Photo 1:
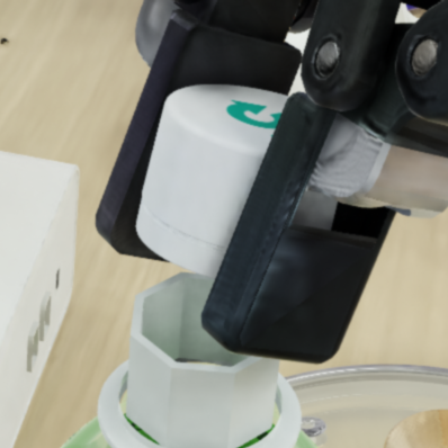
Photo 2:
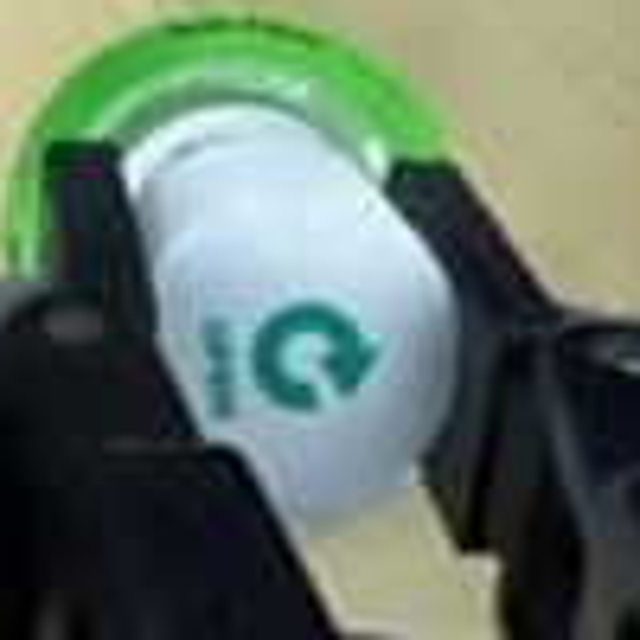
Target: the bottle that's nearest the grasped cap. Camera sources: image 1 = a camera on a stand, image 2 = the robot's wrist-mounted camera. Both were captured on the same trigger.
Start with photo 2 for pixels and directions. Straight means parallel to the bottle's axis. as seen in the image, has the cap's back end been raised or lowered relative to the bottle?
it's been lowered.

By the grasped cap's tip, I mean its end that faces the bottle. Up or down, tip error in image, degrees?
Up 16°

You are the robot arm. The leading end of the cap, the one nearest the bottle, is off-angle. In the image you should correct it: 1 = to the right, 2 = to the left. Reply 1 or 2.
1

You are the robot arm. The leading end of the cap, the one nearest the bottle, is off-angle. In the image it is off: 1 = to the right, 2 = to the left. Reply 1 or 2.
2

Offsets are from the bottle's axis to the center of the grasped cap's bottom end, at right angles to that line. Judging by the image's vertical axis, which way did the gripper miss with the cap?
Down

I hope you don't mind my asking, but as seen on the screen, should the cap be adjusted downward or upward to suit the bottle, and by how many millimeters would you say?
Upward, 4 mm
